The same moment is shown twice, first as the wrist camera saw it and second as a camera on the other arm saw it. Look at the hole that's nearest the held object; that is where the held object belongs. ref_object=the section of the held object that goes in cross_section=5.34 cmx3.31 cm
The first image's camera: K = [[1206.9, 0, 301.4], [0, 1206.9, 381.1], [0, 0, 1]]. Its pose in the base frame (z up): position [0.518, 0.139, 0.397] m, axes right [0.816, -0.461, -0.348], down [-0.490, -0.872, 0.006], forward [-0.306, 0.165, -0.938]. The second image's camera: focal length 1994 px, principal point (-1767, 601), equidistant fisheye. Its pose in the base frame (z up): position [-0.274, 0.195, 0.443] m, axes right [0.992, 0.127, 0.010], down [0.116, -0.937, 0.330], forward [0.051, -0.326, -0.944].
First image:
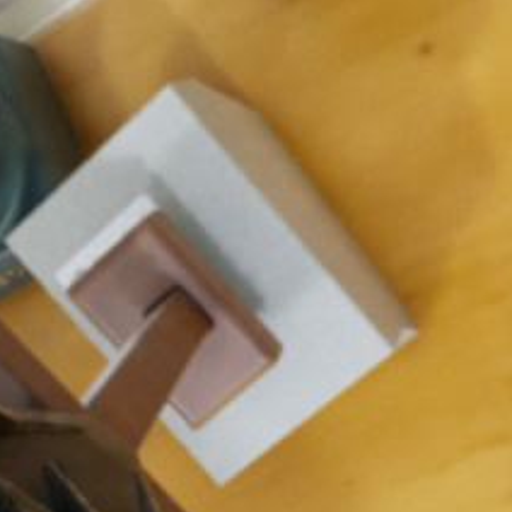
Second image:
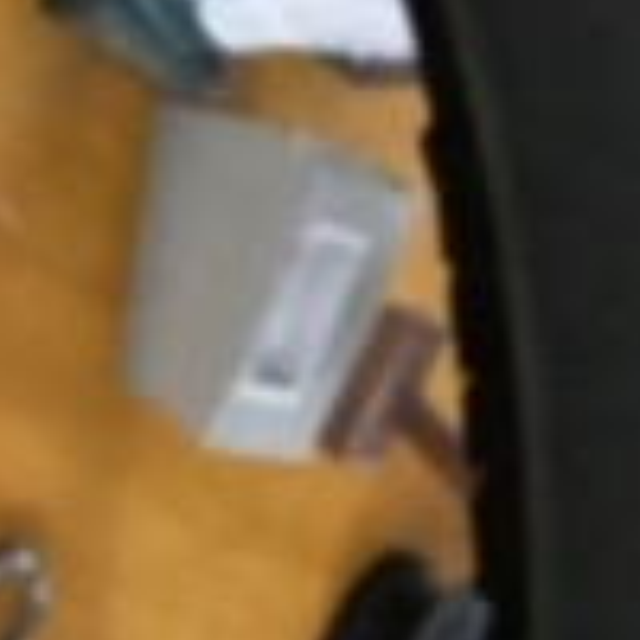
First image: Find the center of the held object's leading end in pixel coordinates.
(180, 315)
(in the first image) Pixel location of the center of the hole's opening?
(166, 313)
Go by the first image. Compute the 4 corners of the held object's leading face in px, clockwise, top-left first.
(75, 282), (158, 206), (286, 347), (202, 418)
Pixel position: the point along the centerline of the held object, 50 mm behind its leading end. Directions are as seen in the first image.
(141, 363)
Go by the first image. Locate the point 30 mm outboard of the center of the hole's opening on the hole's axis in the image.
(136, 338)
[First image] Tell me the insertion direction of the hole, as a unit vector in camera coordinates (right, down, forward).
[0.18, -0.29, 0.94]
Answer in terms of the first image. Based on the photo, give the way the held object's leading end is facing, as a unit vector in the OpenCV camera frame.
[0.09, -0.29, 0.95]
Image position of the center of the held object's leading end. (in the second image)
(368, 373)
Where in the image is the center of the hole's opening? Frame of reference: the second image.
(305, 316)
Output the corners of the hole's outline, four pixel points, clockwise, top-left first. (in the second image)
(313, 235), (362, 248), (296, 393), (246, 385)
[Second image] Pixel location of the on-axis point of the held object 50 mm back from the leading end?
(465, 474)
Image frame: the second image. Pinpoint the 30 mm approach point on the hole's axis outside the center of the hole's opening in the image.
(362, 368)
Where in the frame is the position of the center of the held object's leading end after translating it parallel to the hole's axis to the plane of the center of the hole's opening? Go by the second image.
(320, 328)
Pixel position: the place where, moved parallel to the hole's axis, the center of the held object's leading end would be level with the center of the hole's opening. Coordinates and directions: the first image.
(203, 294)
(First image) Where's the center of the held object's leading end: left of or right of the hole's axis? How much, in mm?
Right, 12.0 mm
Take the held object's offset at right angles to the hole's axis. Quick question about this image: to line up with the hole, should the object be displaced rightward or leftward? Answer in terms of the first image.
It should be displaced leftward.
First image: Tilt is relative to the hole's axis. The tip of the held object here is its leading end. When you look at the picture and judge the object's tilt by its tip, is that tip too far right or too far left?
The tip is too far left.
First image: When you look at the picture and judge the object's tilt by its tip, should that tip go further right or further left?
The tip should go further right.
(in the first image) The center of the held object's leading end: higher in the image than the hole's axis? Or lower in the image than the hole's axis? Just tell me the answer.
Higher
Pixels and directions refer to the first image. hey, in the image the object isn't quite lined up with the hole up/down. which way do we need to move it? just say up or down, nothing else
down
